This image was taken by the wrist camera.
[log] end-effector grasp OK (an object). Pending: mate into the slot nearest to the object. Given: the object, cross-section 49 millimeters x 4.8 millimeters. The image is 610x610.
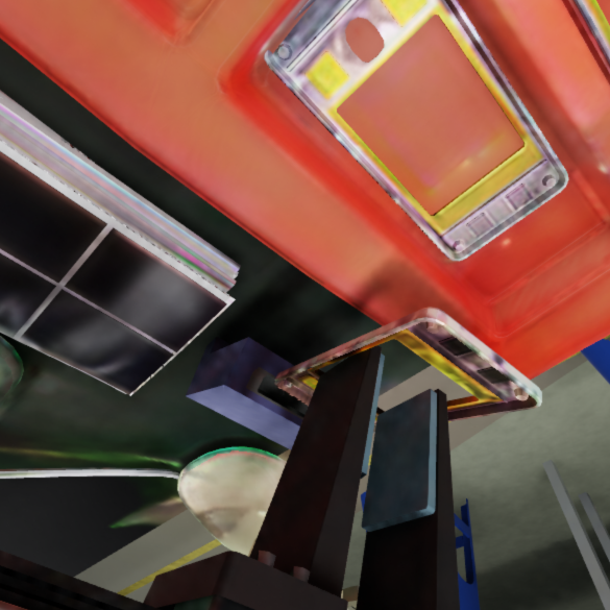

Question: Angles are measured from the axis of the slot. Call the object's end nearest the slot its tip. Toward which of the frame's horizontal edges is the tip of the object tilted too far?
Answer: Toward the bottom edge
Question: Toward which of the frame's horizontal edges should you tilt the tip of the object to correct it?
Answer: Toward the top edge
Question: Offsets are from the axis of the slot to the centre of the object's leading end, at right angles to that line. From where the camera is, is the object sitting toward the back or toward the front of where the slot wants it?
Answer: front
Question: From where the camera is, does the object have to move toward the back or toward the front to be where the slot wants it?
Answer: back
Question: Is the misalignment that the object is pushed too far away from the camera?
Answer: No
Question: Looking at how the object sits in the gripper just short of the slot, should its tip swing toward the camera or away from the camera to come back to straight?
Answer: Its tip should swing 5° toward the camera.
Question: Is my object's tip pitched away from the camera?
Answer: Yes.
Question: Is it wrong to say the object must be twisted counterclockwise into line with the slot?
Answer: No
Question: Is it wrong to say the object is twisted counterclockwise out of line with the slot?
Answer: Yes
